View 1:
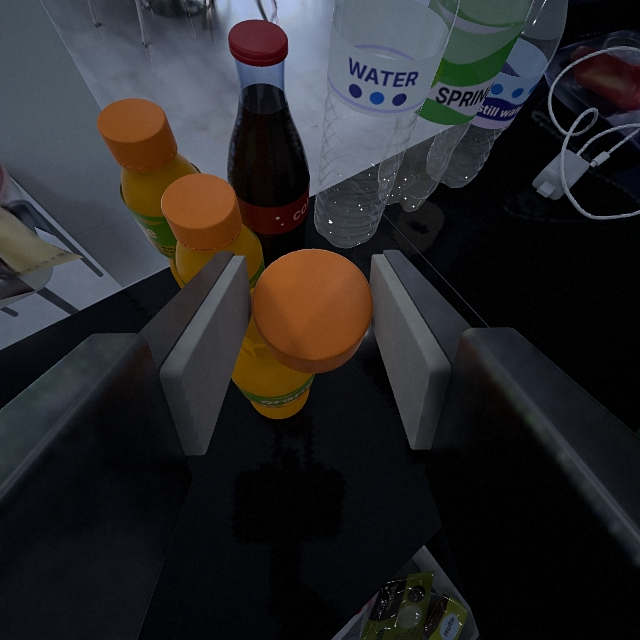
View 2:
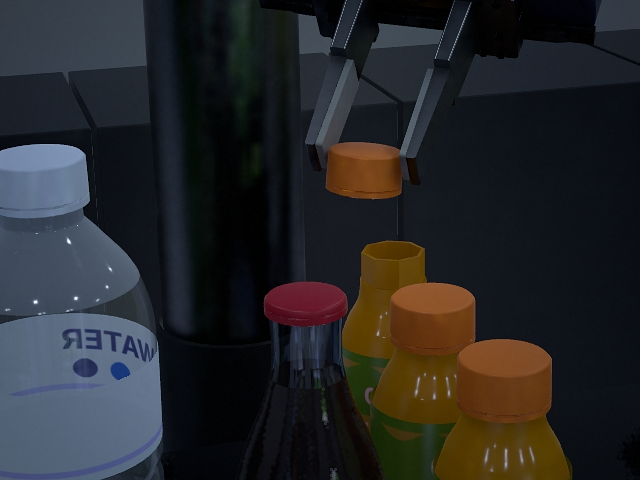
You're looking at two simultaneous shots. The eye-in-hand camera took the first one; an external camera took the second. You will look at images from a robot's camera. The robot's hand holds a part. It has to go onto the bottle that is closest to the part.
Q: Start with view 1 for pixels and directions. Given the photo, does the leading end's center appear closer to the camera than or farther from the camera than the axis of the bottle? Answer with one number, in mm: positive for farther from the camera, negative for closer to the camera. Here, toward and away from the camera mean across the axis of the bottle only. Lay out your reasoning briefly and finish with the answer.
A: View 1: leading end at [312, 321], bottle at [266, 316]
View 2: leading end at [363, 190], bottle at [393, 250]
Let g be the gap along the axis, d the offset away from view 1's camera, and s the offset to the right in view 1
s ≈ 15.8 mm
In view 1 it looks -4.2 mm out along the axis: 0.41 g + 0.9 d - 0.14 s = -4.2
In view 2 it looks 25.8 mm out along the axis: 0.95 g - 0.32 d + 0.08 s = 25.8
Solving: g = 21.7 mm, d = -12.1 mm
So: -12.1

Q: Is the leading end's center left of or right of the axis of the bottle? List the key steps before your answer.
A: Leading end at [312, 321], bottle at [266, 316]
Gap along the axis ≈ 21.9 mm
Pushed straight on, it lands at [309, 344]
Its miss has a component of 41.8 px right
Scale that way ≈ 2.65 px/mm
Offset = 41.8 / 2.65 = 15.8 mm
So: Right

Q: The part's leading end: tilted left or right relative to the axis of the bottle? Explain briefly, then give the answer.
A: Leading end at [312, 321]
10 mm back along its center line: [312, 310]
If it were straight, that would be at [314, 308]
The difference has a component of 2.4 px left
At about 3.53 px/mm, that's 2.4 / 3.53 = 0.7 mm
Its back end leans asin(0.7 / 10) = 4° that way, so its leading end points right
So: Right

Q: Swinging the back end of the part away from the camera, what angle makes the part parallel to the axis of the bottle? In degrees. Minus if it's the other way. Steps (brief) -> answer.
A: Leading end at [312, 321]
10 mm back along its center line: [312, 310]
If it were straight, that would be at [314, 308]
The difference has a component of 2.4 px closer to the camera
At about 3.22 px/mm, that's 2.4 / 3.22 = 0.7 mm
Its back end leans asin(0.7 / 10) = 4° that way, so its leading end points farther from the camera
So: 4
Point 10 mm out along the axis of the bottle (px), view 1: [264, 304]
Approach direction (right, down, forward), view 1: [-0.08, 0.39, 0.92]
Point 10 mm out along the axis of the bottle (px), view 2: [392, 227]
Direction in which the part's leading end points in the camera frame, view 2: [-0.06, 0.96, 0.27]
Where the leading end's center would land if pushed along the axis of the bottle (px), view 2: [364, 239]

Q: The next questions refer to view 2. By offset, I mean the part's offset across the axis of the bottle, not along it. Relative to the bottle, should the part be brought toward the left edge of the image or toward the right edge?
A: It should be brought toward the right edge.

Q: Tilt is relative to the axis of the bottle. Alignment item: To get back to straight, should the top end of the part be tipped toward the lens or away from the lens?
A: The top end should be tipped 3° toward the lens.
